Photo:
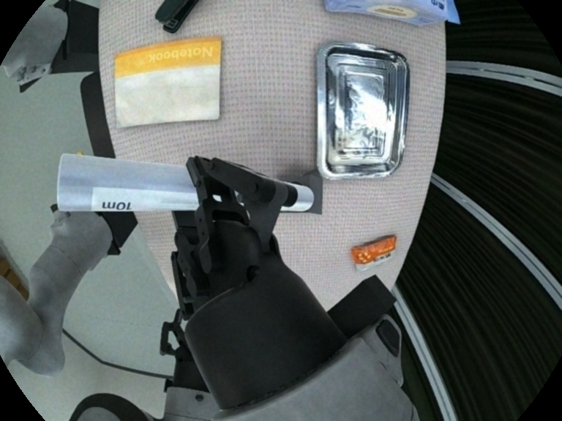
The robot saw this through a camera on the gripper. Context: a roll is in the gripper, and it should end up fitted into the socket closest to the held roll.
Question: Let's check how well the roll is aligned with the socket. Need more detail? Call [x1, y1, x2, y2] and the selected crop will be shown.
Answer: [240, 150, 340, 250]
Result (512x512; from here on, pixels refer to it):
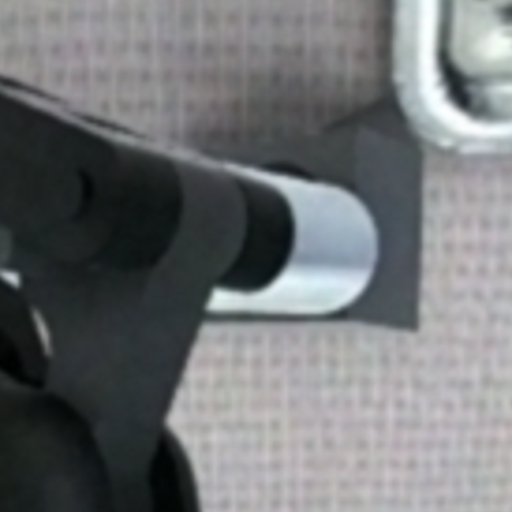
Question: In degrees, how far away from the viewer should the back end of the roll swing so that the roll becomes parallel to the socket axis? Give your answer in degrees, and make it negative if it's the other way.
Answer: 8.2
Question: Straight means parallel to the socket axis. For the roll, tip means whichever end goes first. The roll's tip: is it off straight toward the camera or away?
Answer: Away, by 8.2°.
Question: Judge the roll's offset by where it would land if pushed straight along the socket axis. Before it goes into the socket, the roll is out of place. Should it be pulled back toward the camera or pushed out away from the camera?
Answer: Pushed out
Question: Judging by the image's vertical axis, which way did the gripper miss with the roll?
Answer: Down
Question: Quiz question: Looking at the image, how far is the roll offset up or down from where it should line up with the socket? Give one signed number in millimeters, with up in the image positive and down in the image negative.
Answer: -4.3 mm
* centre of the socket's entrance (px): (273, 222)
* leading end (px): (323, 249)
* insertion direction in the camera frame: [0.68, 0.10, 0.73]
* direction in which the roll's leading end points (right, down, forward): [0.59, 0.00, 0.81]
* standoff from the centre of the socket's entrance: 3.3 mm
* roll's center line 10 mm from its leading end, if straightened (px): (302, 244)
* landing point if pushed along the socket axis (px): (329, 250)
